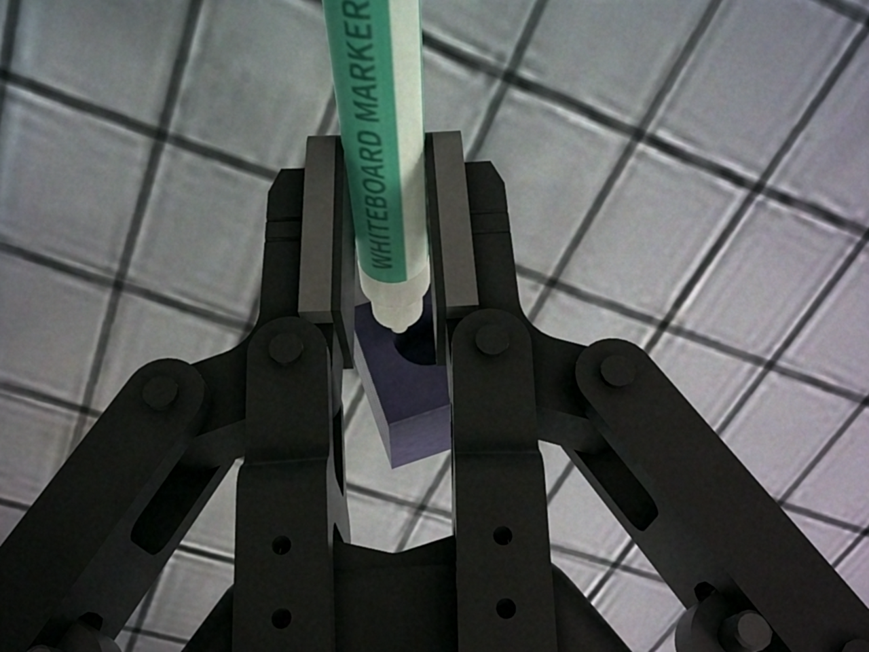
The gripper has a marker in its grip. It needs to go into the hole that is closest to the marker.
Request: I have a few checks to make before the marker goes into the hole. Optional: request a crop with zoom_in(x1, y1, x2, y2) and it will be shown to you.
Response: zoom_in(310, 220, 500, 410)
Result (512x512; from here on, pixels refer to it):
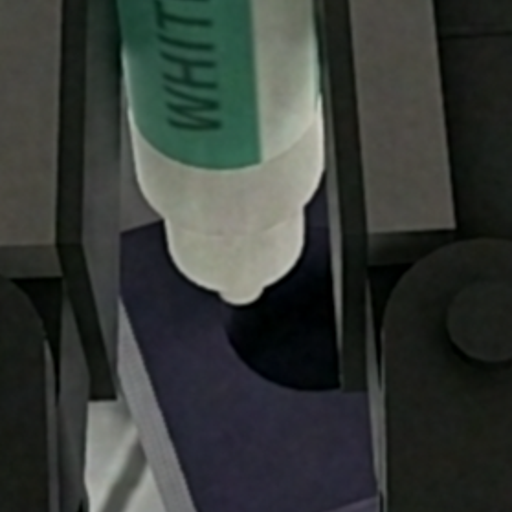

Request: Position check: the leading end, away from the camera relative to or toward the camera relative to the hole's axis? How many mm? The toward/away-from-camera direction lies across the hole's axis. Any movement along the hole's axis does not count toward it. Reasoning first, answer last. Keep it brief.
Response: Leading end at (241, 297), hole at (313, 307)
Gap along the axis ≈ 2.0 mm
Pushed straight in, it lands at (241, 307)
Its miss has a component of 0.2 px toward the camera
Scale that way ≈ 10.3 px/mm
Offset = 0.2 / 10.3 = 0.0 mm
Answer: 0.0 mm

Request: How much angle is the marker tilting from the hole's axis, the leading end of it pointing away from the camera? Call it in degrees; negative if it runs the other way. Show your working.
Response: Leading end at (241, 297)
30 mm back along its center line: (222, 73)
If it were straight, that would be at (235, 119)
The difference has a component of 47.7 px away from the camera
At about 11.42 px/mm, that's 47.7 / 11.42 = 4.2 mm
Its rear end leans asin(4.2 / 30) = 8° that way, so its leading end points toward the camera
Answer: -8

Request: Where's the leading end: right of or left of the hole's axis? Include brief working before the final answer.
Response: Leading end at (241, 297), hole at (313, 307)
Gap along the axis ≈ 2.0 mm
Pushed straight in, it lands at (241, 307)
Its miss has a component of 72.0 px left
Scale that way ≈ 11.51 px/mm
Offset = 72.0 / 11.51 = 6.3 mm
Answer: left

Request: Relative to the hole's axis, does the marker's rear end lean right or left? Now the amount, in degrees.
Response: left, 2 degrees

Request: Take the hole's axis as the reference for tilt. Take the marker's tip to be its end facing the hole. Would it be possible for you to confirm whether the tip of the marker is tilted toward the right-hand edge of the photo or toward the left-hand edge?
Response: It is tilted toward the right-hand edge.
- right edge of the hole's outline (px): (406, 307)
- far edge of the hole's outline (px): (312, 226)
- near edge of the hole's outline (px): (314, 392)
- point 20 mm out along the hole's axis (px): (317, 196)
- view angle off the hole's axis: 26 degrees
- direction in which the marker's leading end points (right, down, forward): [0.01, 0.57, 0.82]
